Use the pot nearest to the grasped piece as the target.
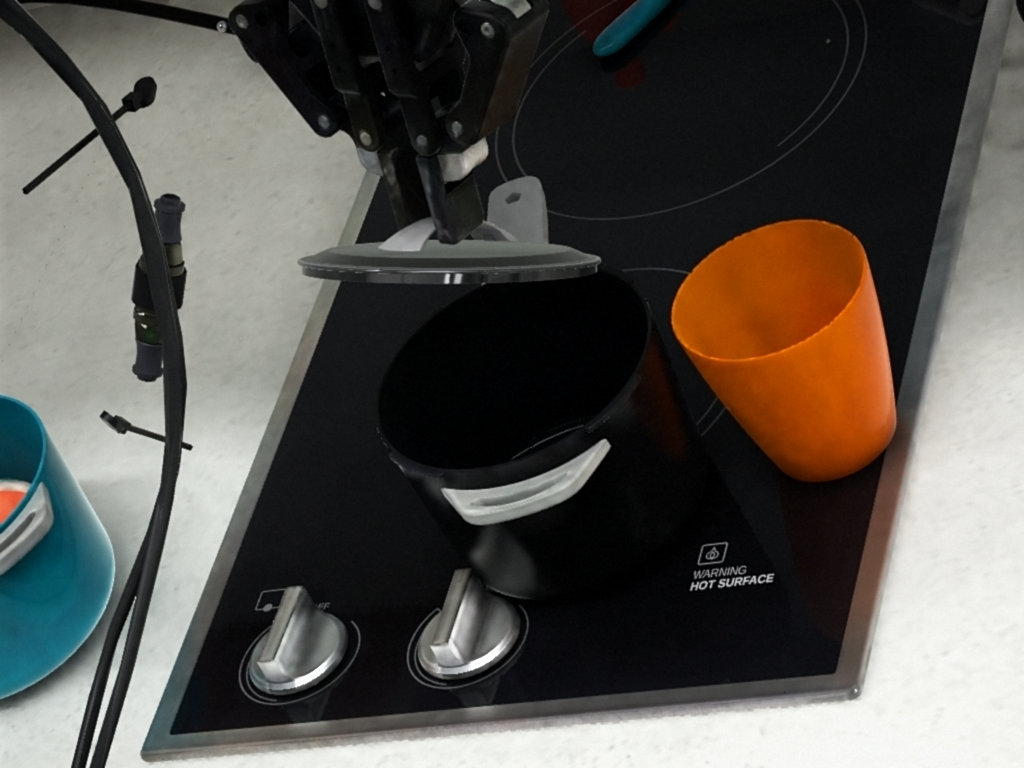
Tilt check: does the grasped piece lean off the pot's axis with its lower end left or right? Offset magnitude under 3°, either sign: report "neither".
Left
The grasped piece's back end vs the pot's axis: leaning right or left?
Right
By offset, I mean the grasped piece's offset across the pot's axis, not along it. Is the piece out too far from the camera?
No
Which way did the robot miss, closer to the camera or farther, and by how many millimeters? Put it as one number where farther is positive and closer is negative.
-4.0 mm
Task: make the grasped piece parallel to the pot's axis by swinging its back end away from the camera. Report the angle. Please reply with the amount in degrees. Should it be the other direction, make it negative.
-30
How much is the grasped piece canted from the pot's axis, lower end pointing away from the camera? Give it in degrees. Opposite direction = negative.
-30
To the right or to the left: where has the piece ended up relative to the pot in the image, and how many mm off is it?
To the left, 4.7 mm
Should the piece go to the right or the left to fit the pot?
It should go to the right.
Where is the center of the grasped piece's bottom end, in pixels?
(449,271)
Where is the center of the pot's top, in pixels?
(511,365)
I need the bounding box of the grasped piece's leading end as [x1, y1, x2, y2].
[301, 261, 596, 283]
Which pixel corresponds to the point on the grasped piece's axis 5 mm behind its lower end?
(449,258)
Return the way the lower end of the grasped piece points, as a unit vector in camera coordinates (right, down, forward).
[0.00, 0.99, 0.11]
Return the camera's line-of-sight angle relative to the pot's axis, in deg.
54°
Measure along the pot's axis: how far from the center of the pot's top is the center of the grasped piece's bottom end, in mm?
54.5 mm
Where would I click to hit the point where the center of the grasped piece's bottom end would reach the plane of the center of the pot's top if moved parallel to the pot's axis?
(503,376)
